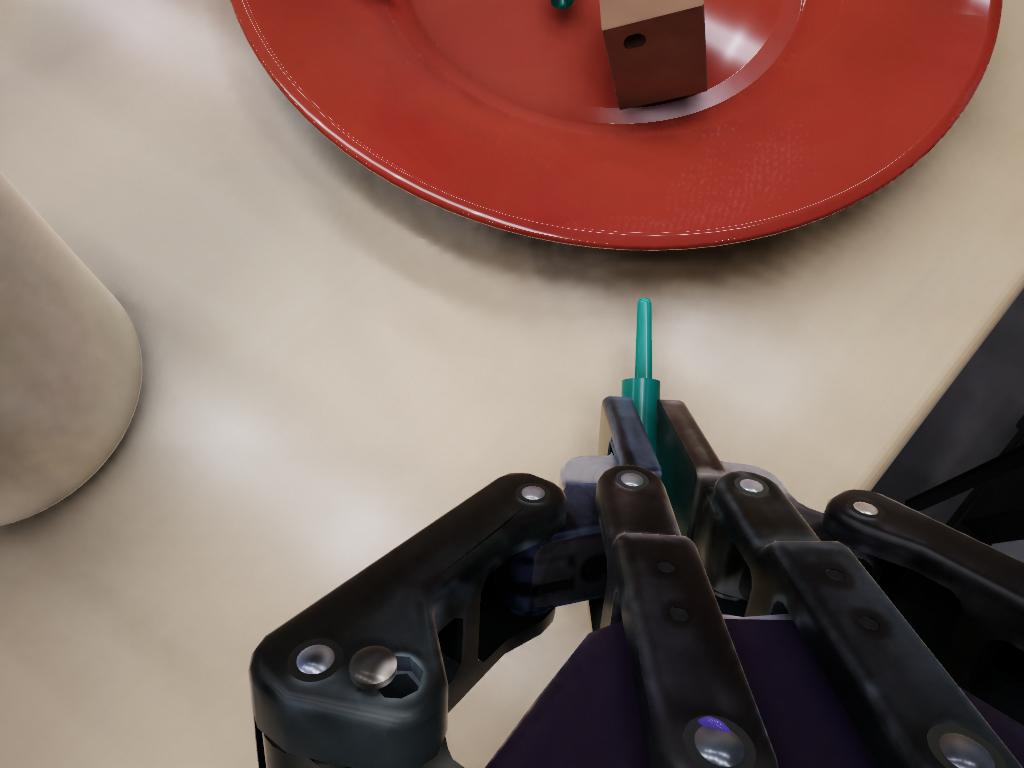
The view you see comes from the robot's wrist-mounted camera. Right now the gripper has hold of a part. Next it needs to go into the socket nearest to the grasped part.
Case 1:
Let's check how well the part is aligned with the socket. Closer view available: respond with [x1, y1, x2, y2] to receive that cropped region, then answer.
[370, 0, 880, 510]
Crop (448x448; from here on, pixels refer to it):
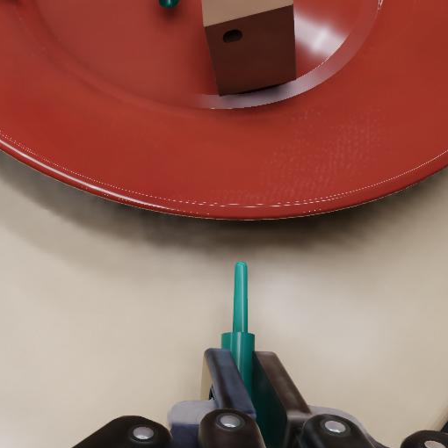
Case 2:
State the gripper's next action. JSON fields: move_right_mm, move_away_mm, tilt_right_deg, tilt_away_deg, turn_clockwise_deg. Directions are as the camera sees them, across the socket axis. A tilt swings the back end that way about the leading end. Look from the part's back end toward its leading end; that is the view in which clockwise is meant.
{"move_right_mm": 3.7, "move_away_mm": -0.1, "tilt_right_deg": 6, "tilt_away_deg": -7, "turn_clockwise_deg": 0}
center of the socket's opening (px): (232, 36)
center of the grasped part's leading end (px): (241, 262)
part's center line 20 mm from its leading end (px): (240, 328)
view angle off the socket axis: 46 deg
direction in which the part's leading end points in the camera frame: [0.05, -0.98, 0.18]
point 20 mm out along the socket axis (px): (237, 84)
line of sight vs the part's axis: 72 deg
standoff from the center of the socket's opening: 84 mm
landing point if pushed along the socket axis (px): (221, 38)
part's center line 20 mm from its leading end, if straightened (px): (246, 326)
